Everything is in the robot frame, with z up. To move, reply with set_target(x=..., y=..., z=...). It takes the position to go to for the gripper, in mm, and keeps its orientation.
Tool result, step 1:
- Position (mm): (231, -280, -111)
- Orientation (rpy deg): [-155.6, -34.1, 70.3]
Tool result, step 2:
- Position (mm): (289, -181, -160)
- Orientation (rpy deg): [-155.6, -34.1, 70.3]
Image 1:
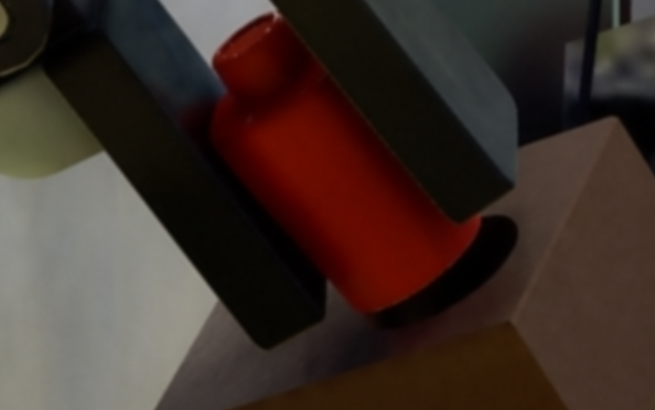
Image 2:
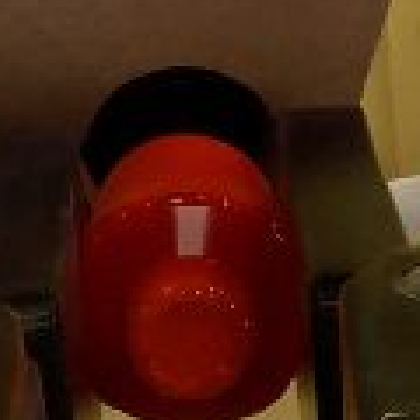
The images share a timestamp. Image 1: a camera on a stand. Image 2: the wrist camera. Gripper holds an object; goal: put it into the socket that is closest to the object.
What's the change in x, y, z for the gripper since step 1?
(58, 99, -49)
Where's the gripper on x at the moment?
289 mm
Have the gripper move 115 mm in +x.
set_target(x=404, y=-181, z=-160)
